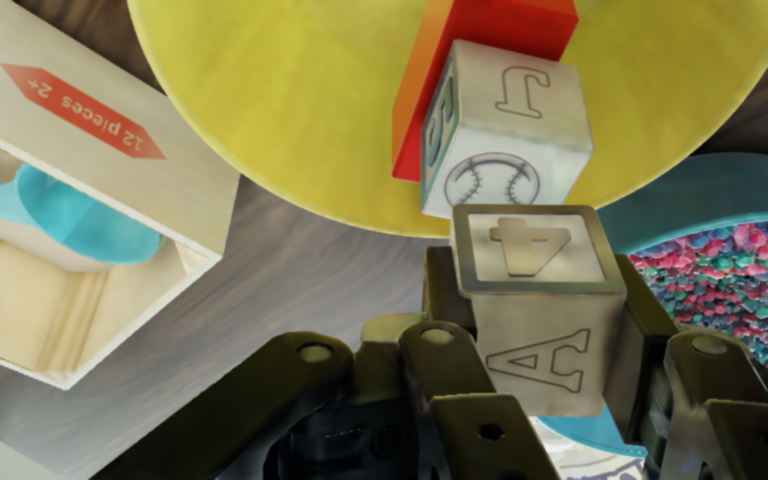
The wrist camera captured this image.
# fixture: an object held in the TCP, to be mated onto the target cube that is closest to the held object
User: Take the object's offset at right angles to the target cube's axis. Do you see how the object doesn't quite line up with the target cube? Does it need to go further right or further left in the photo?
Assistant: It needs to go further left.

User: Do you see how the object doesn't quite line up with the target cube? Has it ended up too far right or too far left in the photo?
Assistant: It's ended up too far right.

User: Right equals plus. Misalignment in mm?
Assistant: 1.0 mm

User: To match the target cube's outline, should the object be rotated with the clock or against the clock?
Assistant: with

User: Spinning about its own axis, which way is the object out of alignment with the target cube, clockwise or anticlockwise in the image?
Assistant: It's out anticlockwise.

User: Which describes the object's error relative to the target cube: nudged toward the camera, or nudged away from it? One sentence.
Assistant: It's nudged away from the camera.

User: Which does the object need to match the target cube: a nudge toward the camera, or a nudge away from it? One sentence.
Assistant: It needs a nudge toward the camera.

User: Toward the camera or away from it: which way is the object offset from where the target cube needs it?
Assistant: Away

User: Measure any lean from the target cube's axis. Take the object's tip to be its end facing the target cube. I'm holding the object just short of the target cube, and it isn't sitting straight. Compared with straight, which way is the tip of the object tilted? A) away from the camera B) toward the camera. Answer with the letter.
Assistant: A

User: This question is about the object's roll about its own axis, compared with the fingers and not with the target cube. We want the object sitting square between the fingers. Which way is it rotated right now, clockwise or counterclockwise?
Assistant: Right now it's rotated counterclockwise, by 3°.

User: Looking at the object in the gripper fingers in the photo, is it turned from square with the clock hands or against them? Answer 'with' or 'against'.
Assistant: against

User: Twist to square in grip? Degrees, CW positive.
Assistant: +3°

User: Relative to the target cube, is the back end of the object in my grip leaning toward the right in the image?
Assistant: Yes

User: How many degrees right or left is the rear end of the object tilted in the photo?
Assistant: 4° right.

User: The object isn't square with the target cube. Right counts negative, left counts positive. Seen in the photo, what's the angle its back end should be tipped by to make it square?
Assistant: 4°
